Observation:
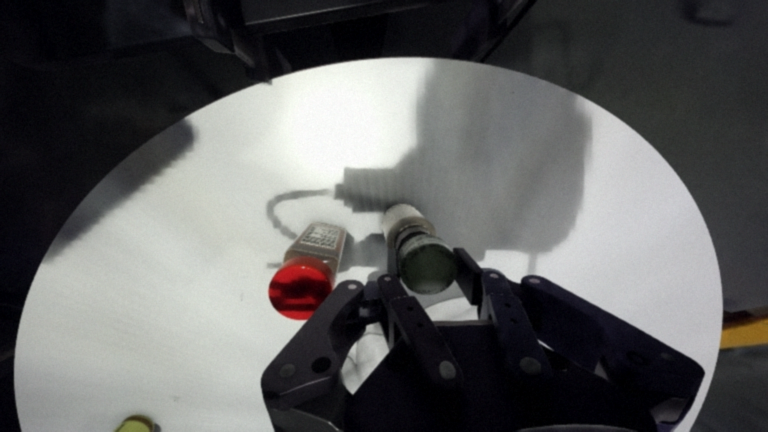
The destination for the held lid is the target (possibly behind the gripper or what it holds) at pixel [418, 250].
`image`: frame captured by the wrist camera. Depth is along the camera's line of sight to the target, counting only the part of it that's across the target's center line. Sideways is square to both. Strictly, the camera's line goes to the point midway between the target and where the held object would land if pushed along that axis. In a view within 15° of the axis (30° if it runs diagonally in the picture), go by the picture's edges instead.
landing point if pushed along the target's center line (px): (417, 248)
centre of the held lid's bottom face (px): (424, 259)
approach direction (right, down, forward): [-0.09, -0.24, 0.97]
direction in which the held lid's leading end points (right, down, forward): [-0.02, -0.30, 0.95]
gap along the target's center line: 0.0225 m
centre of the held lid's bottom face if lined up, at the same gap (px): (425, 262)
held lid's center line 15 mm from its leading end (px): (429, 270)
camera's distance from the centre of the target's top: 19.3 cm
